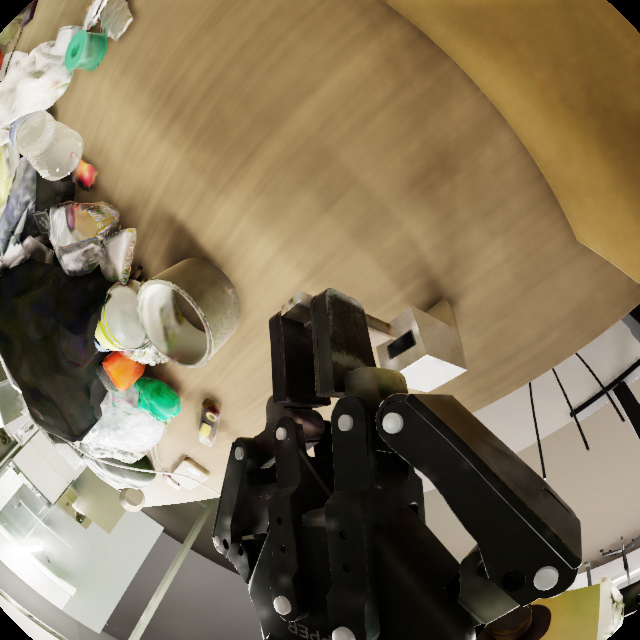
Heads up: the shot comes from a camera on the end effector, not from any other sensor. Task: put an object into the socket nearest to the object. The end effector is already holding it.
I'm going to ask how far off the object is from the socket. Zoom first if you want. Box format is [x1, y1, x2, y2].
[270, 230, 450, 410]
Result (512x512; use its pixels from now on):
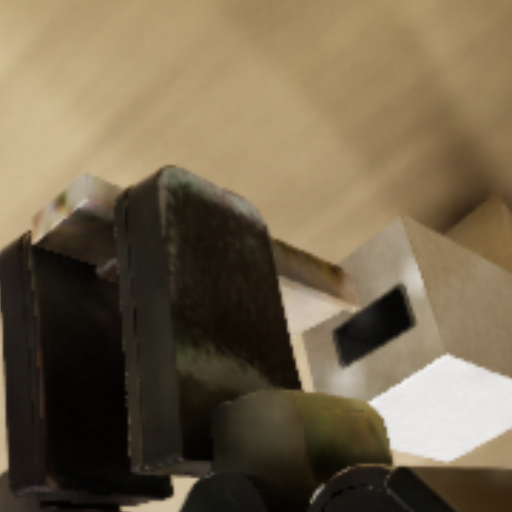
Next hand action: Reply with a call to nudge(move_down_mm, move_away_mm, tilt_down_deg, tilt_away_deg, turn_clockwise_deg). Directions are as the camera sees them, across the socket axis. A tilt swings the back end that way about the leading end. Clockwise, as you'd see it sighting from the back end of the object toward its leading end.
nudge(0.1, -0.1, 0, 7, -4)
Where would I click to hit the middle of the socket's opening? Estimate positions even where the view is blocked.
(372, 328)
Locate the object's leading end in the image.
(320, 307)
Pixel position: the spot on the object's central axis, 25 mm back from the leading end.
(216, 268)
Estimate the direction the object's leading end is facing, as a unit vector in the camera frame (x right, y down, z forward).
[0.75, 0.27, 0.60]
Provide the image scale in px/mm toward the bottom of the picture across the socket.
5.7
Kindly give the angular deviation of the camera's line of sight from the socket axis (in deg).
44
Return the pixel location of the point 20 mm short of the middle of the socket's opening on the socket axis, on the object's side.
(292, 298)
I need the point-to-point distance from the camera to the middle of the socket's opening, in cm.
15.0 cm
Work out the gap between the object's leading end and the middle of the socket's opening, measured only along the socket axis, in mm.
13
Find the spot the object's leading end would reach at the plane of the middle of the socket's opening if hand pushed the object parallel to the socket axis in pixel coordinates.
(372, 327)
